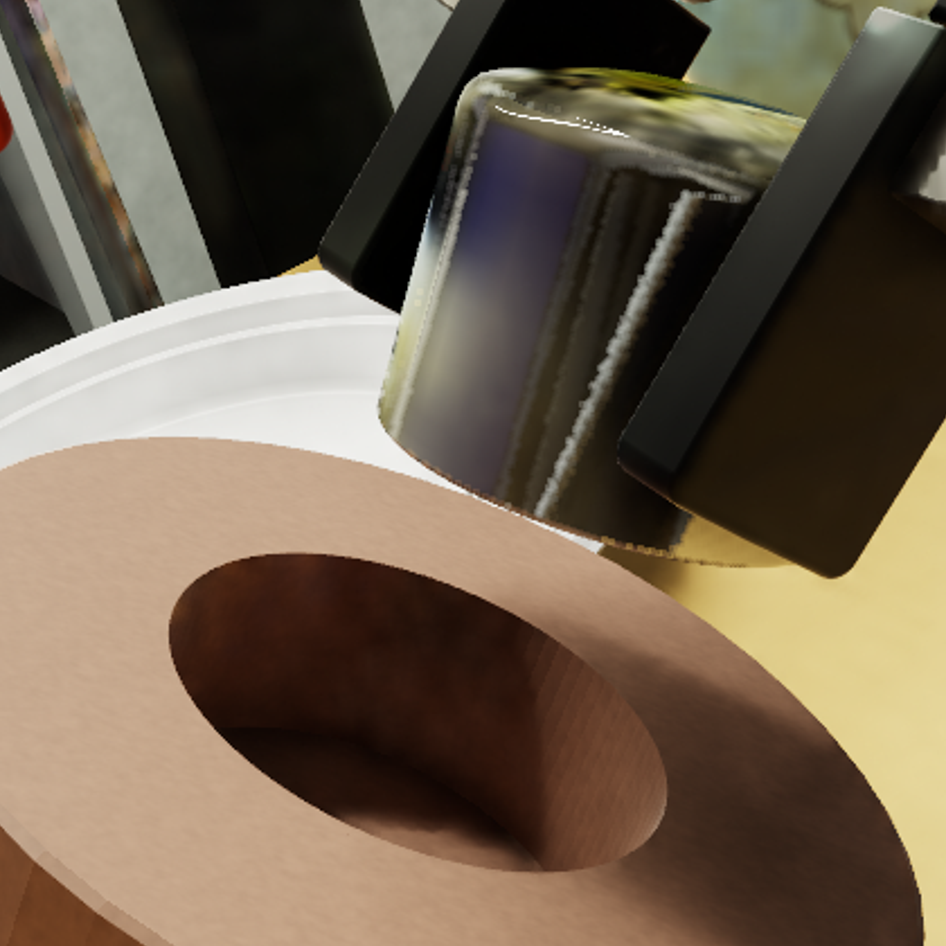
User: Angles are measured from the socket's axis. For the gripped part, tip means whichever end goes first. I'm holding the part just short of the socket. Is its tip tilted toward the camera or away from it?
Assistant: Toward the camera.
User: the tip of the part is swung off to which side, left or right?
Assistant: right
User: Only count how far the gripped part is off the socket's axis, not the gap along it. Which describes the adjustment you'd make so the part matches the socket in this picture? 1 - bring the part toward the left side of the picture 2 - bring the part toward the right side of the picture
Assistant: 1
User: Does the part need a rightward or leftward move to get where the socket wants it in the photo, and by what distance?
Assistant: Leftward, 6.7 mm
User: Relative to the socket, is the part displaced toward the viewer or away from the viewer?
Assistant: Away from the viewer
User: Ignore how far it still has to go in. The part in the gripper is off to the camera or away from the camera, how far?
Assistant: Away from the camera, 10.1 mm.
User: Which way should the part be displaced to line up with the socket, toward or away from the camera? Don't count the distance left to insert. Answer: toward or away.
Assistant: toward
